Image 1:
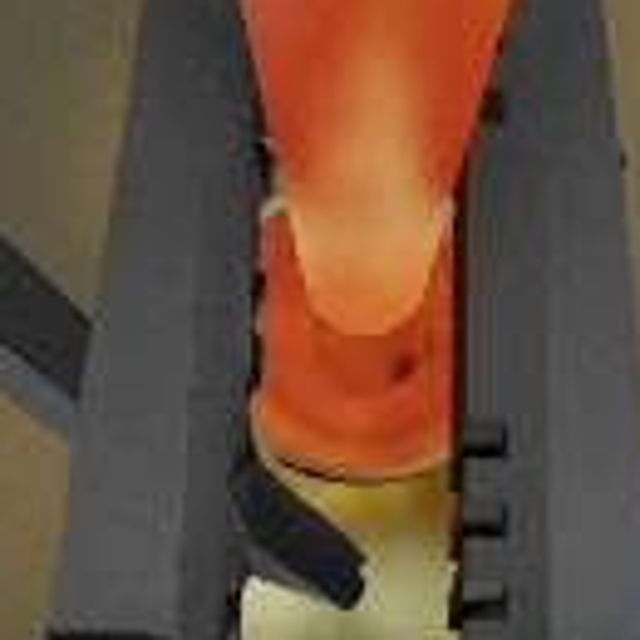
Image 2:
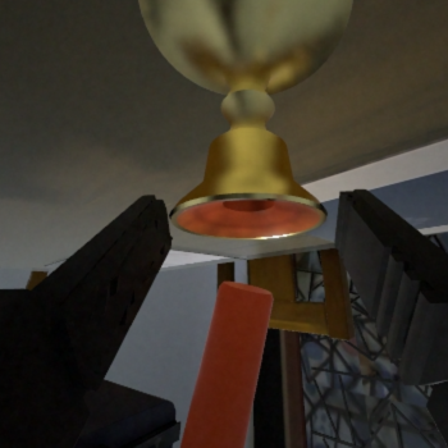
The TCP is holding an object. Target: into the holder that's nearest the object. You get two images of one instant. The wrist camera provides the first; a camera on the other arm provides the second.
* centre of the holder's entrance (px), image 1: (366, 322)
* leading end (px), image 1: (365, 277)
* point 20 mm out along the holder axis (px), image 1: (370, 247)
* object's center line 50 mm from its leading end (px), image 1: (367, 203)
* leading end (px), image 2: (247, 287)
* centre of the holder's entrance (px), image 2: (249, 224)
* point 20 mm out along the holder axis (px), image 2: (250, 321)
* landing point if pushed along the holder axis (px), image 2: (246, 224)
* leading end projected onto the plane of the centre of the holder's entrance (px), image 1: (363, 326)
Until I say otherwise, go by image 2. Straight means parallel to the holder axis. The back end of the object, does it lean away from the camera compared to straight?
Yes
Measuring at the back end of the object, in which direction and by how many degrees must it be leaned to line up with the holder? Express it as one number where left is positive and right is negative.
-14°
